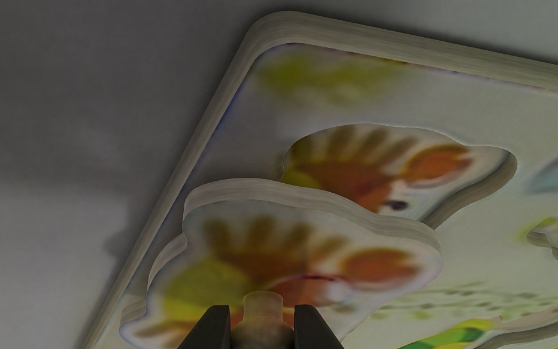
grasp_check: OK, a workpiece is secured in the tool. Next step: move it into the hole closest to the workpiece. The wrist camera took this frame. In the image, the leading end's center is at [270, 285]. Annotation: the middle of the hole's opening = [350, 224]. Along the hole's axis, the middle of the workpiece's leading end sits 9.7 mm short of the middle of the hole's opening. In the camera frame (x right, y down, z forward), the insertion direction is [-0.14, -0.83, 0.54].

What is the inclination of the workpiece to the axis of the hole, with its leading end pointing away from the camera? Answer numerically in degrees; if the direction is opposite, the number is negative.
6
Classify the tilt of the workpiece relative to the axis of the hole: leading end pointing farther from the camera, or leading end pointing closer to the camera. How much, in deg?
6 deg farther
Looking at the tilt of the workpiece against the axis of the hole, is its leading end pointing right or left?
right
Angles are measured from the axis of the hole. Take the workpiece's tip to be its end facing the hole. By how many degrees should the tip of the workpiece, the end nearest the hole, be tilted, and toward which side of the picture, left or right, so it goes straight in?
7° to the left
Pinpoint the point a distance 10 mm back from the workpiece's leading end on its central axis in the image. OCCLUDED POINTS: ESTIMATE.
[270, 338]
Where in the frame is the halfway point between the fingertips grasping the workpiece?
[262, 335]
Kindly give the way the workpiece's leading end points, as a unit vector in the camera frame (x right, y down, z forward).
[-0.01, -0.78, 0.62]
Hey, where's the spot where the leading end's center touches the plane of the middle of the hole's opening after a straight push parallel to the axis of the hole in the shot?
[264, 236]
